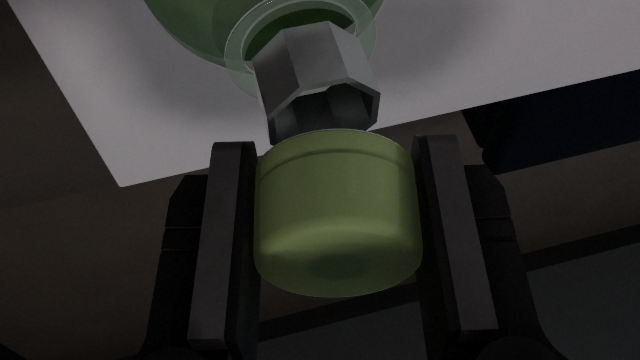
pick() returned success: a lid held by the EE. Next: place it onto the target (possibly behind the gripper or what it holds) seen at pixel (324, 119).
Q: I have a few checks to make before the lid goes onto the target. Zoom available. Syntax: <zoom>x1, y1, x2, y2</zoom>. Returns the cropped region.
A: <zoom>150, 30, 480, 360</zoom>
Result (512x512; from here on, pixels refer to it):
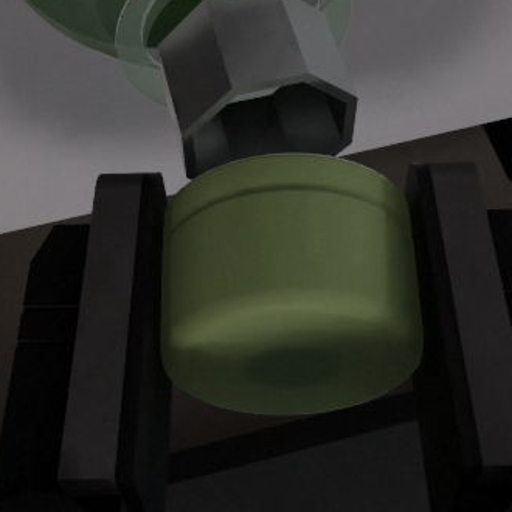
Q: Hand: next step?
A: Tilt the lid's rear end 13° right and 4° away from the camera, pivoting on its leading end. Shift the lid 2 mm right. Then guide it straight on.
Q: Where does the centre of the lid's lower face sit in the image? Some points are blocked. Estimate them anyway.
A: (286,228)
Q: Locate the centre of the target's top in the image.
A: (270,139)
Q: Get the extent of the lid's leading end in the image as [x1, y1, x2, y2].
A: [162, 152, 409, 289]
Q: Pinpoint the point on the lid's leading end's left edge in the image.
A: (167,244)
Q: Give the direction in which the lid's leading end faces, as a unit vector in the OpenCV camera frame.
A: [-0.03, -0.84, 0.55]
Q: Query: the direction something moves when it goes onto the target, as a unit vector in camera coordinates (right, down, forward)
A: [-0.25, -0.83, 0.51]
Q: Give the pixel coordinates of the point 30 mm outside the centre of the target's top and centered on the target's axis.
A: (340,350)
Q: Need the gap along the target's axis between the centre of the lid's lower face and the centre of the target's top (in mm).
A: 13
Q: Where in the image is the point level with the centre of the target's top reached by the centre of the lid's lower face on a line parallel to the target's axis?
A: (257,140)
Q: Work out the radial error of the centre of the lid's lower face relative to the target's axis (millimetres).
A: 2
